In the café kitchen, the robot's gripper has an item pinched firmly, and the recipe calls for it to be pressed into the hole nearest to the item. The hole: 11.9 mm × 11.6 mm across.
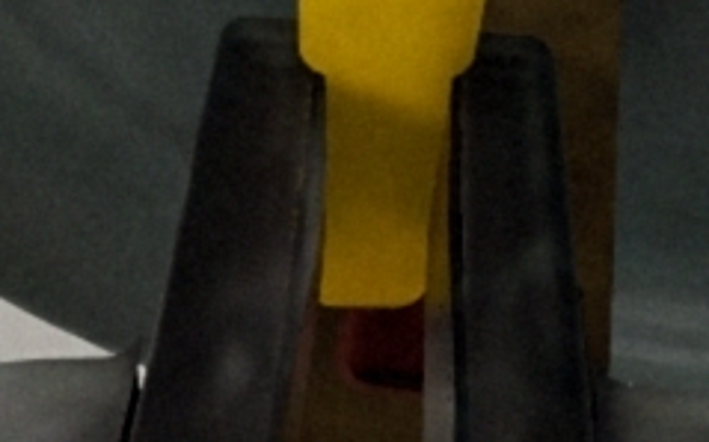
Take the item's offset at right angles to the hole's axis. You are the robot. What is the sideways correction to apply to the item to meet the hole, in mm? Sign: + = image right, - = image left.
+4.9 mm

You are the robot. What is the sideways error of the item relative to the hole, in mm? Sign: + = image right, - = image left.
-4.9 mm

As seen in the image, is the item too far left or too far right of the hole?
Too far left

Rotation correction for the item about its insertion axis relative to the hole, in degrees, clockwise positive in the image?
+7

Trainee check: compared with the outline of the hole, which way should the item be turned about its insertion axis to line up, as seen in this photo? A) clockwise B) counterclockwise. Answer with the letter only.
A

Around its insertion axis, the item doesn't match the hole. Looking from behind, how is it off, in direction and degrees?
Counter-clockwise by 7°

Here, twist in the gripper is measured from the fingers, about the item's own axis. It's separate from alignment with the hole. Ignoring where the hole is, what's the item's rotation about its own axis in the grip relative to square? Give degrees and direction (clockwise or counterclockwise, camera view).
3° counterclockwise

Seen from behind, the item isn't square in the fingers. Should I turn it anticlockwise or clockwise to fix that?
clockwise

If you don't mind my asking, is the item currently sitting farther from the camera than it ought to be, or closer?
farther

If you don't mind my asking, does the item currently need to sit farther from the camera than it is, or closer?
closer
